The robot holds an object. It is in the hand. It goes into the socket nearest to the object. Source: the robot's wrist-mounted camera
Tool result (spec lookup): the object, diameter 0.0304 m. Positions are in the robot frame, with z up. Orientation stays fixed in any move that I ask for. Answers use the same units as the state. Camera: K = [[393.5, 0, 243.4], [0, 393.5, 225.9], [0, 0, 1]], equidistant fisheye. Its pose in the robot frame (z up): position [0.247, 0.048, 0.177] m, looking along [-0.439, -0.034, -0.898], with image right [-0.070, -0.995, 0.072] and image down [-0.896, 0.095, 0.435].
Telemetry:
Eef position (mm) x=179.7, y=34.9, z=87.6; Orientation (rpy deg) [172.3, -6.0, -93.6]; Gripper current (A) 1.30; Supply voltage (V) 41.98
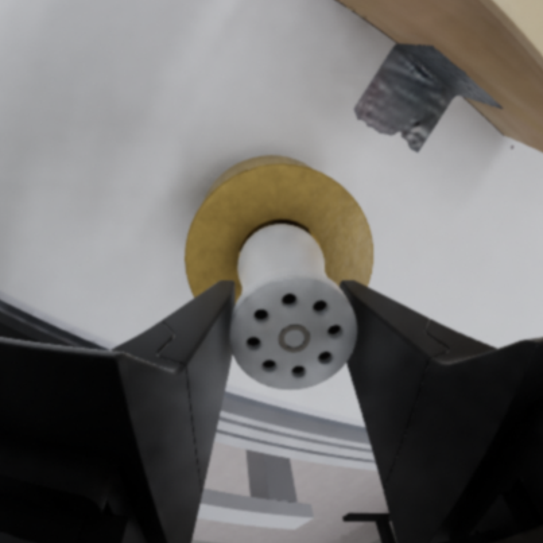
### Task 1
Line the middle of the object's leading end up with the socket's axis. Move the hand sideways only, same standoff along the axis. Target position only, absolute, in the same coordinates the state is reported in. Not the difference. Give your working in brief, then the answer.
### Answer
Now at x=179.7, y=34.9, z=87.6
Move by x=0.4, y=-0.3, z=-0.1
x: 179.7 + 0.4 = 180.1
y: 34.9 - 0.3 = 34.6
z: 87.6 - 0.1 = 87.5
Final answer: x=180.1, y=34.6, z=87.5
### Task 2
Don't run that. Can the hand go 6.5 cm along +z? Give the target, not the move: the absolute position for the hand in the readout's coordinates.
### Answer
x=179.7, y=34.9, z=152.6
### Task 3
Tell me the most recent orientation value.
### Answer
[172.3, -6.0, -93.6]
